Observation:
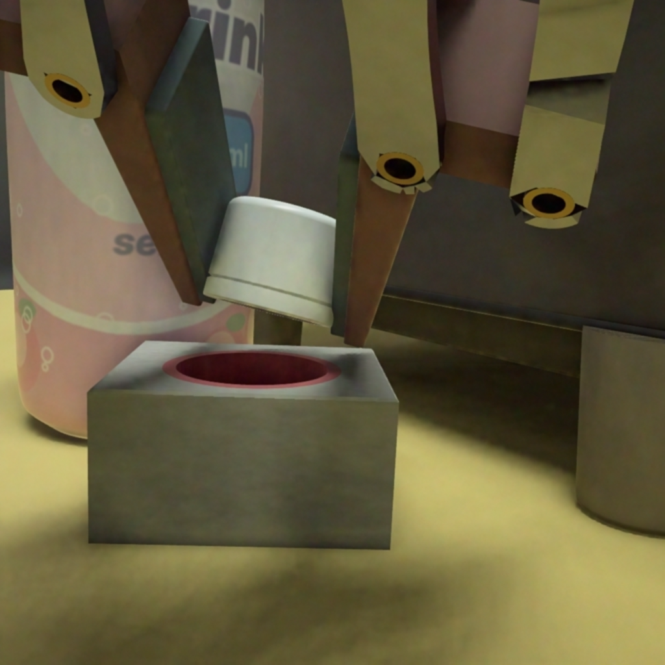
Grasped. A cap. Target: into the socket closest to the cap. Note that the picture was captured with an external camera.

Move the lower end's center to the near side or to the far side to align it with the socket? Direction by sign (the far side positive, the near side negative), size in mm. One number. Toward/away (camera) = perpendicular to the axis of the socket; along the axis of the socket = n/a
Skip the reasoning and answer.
0.6
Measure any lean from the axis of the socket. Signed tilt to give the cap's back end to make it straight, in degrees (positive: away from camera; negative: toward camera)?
-9°
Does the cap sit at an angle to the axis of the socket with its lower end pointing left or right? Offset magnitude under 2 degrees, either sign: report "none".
Left
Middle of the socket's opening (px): (252, 367)
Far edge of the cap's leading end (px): (264, 312)
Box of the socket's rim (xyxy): [175, 352, 328, 385]
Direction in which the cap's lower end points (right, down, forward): [-0.25, 0.97, -0.02]
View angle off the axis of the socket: 78 degrees
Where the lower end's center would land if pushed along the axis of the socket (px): (265, 368)
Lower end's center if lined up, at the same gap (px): (254, 310)
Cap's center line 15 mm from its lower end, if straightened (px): (269, 235)
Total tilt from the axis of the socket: 16 degrees
